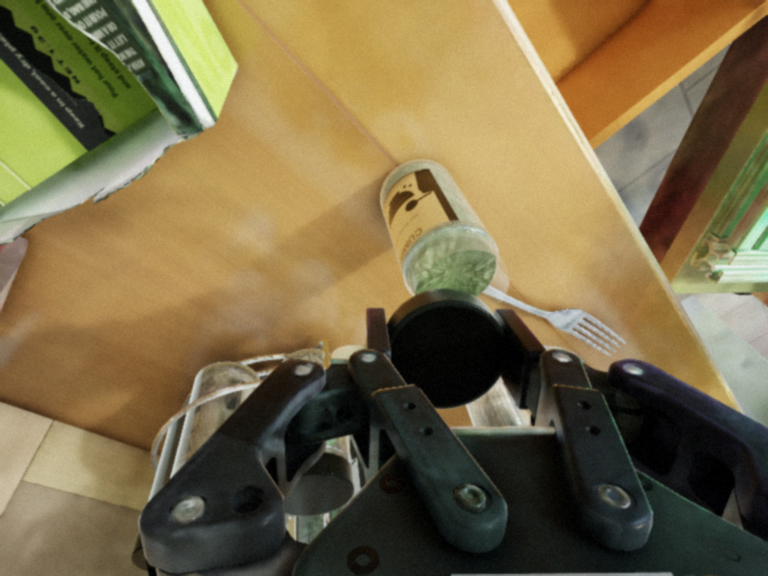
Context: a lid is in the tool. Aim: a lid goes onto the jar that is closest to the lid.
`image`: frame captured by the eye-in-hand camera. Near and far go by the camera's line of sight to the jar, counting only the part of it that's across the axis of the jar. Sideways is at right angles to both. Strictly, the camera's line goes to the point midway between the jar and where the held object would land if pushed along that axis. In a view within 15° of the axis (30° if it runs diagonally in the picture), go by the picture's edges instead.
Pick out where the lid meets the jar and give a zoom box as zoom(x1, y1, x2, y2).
zoom(320, 190, 550, 420)
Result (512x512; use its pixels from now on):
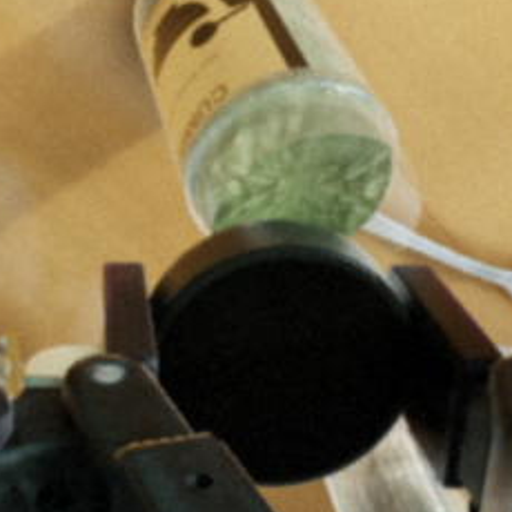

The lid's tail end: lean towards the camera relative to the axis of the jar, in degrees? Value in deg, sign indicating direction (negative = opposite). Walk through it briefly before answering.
Leading end at [269, 338]
10 mm back along its center line: [278, 367]
If it were straight, that would be at [284, 381]
The difference has a component of 12.4 px nearer to the camera
At about 3.96 px/mm, that's 12.4 / 3.96 = 3.1 mm
Its tail end leans asin(3.1 / 10) = 18° that way, so its leading end points further from the camera
So: 18

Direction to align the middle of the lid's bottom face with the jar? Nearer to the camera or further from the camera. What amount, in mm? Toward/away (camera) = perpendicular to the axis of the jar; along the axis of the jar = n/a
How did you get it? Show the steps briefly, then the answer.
Leading end at [269, 338], jar at [298, 186]
Gap along the axis ≈ 29.1 mm
Pushed straight on, it lands at [231, 234]
Its miss has a component of 19.2 px further from the camera
Scale that way ≈ 3.87 px/mm
Offset = 19.2 / 3.87 = 5.0 mm
So: 5.0 mm nearer

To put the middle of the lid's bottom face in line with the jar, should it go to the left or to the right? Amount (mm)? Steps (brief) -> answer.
Leading end at [269, 338], jar at [298, 186]
Gap along the axis ≈ 29.1 mm
Pushed straight on, it lands at [231, 234]
Its miss has a component of 80.2 px to the left
Scale that way ≈ 5.15 px/mm
Offset = 80.2 / 5.15 = 15.6 mm
So: 15.6 mm right
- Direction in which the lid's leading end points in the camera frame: [-0.04, -0.36, 0.93]
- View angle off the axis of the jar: 40°
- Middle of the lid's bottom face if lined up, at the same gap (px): [346, 287]
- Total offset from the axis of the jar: 16.3 mm
